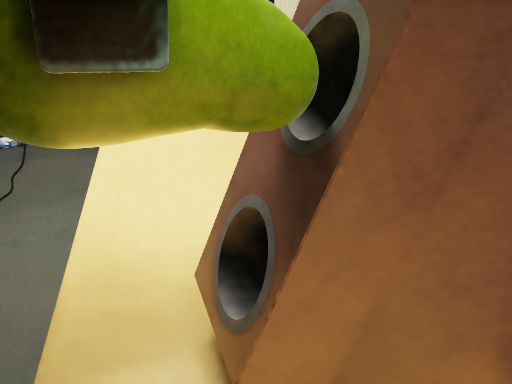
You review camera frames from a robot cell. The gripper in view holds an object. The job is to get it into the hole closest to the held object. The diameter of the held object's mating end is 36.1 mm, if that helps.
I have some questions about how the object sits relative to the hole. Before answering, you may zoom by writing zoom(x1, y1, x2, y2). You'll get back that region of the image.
zoom(130, 0, 420, 290)
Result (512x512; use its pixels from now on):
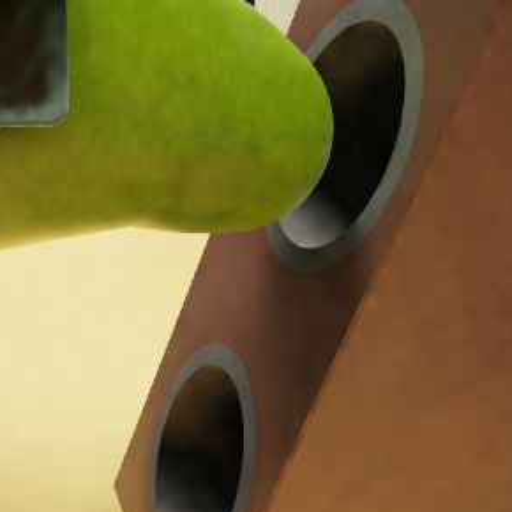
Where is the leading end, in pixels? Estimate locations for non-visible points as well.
(311,159)
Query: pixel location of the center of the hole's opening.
(333,135)
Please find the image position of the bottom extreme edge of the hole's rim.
(296,245)
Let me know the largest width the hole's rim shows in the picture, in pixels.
238 px
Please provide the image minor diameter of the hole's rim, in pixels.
112 px
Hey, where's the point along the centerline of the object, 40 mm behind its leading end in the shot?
(80,73)
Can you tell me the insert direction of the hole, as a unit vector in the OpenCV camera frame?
[0.88, 0.18, 0.43]
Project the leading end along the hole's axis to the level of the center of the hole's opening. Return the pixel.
(323,163)
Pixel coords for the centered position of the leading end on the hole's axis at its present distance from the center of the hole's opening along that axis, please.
(320,131)
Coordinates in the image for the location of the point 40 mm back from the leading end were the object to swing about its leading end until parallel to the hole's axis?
(74,86)
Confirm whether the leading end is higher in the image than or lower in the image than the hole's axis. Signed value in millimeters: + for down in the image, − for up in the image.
+5
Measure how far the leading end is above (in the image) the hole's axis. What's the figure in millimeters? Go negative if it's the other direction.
-5
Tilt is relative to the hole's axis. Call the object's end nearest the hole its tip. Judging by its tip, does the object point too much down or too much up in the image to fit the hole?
down
